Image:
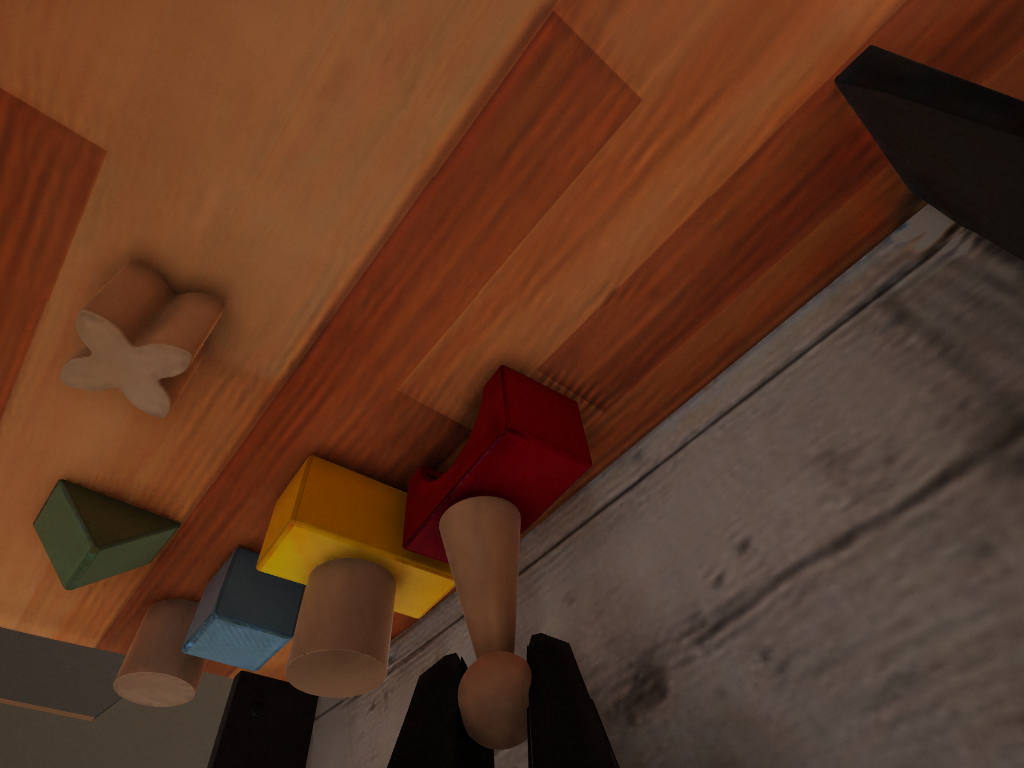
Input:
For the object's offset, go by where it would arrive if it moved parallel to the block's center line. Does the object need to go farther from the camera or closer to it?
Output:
Closer to the camera, by 2.0 mm.
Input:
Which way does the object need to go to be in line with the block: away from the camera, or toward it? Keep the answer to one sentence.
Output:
It needs to go toward the camera.
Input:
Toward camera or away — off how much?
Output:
2.0 mm away from the camera.
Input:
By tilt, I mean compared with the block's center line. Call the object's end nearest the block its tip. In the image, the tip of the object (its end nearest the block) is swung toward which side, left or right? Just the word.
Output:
left
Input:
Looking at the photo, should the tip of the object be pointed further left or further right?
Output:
It should be pointed further right.
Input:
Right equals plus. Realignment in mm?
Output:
3.9 mm
